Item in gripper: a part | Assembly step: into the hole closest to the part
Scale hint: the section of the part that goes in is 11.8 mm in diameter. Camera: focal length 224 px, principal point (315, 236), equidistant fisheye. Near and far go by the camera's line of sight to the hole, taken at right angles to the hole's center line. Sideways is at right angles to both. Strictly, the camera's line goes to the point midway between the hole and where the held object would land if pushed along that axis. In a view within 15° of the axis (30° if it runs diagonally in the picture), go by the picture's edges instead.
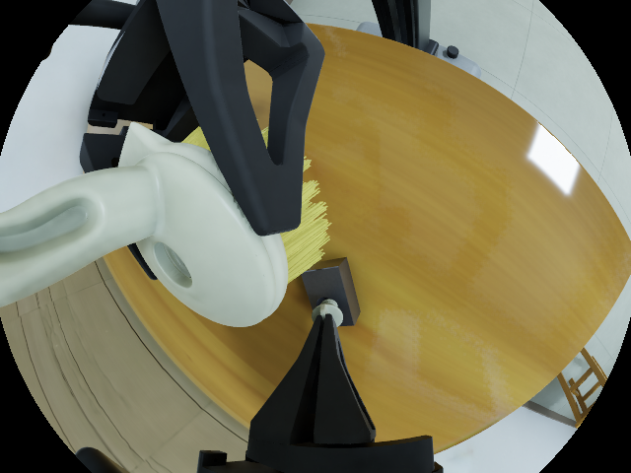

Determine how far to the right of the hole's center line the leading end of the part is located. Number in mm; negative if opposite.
1.5

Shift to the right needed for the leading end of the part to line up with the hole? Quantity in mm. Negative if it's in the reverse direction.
-1.5

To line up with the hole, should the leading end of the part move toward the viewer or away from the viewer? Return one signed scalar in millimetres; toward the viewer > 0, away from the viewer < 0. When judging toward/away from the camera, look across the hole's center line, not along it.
-3.9

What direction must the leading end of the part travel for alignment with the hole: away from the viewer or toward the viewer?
Away
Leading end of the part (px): (329, 304)
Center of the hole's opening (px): (326, 306)
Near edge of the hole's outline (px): (330, 299)
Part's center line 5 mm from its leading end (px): (328, 308)
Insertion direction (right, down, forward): [0.39, -0.22, 0.89]
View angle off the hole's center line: 37.0°
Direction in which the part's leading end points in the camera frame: [0.14, -0.26, 0.96]
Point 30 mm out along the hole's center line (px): (308, 329)
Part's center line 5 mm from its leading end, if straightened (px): (327, 308)
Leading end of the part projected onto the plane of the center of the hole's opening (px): (330, 303)
